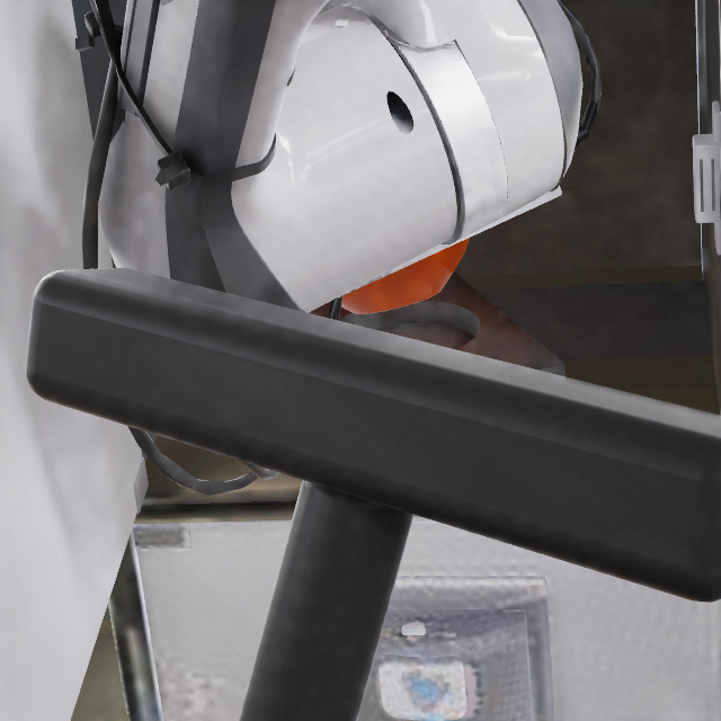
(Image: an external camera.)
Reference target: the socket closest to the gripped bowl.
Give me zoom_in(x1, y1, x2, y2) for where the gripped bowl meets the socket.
zoom_in(260, 160, 570, 470)
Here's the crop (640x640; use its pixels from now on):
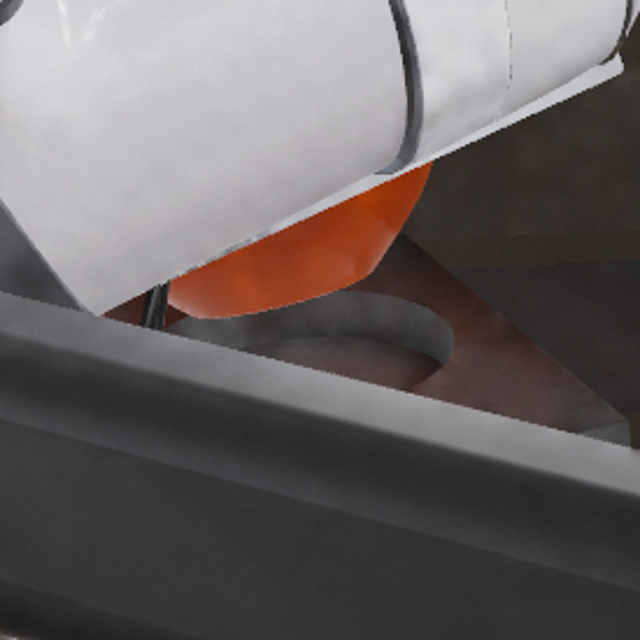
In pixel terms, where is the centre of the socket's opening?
(295, 351)
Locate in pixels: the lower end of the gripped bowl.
(282, 292)
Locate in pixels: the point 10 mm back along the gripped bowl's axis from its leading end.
(272, 254)
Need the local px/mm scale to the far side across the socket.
1.5
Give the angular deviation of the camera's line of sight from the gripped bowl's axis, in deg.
82°
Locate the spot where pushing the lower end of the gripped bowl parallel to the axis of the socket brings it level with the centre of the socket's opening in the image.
(286, 335)
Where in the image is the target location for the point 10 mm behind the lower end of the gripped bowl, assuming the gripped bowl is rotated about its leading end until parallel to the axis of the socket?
(279, 256)
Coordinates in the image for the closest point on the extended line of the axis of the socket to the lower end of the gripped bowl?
(291, 308)
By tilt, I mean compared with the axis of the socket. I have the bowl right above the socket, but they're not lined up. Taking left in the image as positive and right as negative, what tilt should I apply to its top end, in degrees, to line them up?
-9°
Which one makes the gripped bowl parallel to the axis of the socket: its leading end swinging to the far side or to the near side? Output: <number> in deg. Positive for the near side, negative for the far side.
-13
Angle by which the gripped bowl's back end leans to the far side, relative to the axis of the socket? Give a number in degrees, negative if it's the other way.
+13
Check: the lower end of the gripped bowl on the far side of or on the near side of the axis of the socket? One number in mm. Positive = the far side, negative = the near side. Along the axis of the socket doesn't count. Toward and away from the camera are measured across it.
+11
